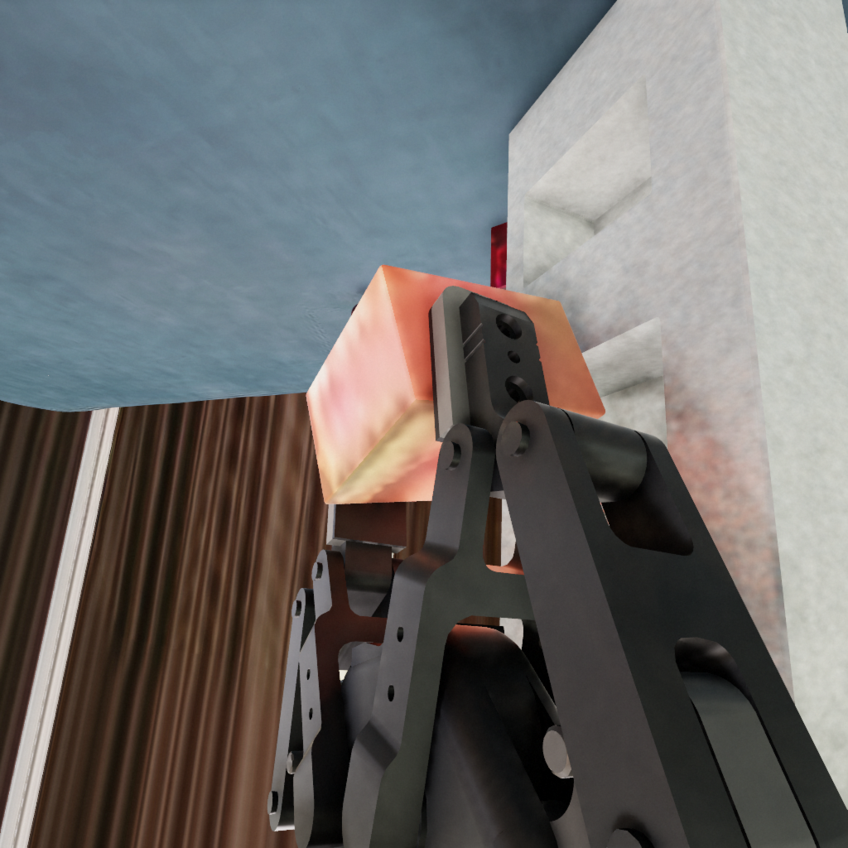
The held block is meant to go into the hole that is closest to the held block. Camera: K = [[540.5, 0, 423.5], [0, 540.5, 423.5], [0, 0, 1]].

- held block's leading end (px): (520, 407)
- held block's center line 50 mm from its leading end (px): (372, 401)
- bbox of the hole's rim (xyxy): [521, 315, 669, 496]
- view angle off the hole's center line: 51.5°
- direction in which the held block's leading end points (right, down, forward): [0.85, 0.02, 0.52]
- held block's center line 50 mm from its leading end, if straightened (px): (364, 377)
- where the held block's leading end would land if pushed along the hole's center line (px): (554, 414)
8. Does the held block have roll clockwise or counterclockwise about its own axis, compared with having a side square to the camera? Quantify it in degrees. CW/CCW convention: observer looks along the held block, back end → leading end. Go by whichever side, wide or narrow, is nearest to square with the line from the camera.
counterclockwise, 31.8°
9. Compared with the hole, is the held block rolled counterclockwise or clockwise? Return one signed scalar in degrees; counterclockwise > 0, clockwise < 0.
17.3
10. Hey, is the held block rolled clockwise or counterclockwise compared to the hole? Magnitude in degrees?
counterclockwise, 17.3°
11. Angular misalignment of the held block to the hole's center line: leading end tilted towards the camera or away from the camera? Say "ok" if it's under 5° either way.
away
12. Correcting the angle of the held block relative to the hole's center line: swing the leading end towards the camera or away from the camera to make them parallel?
towards
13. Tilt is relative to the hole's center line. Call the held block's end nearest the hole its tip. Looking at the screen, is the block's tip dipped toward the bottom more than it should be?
No
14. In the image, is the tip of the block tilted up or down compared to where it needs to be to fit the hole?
up
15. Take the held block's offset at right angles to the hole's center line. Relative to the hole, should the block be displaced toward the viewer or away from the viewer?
Toward the viewer
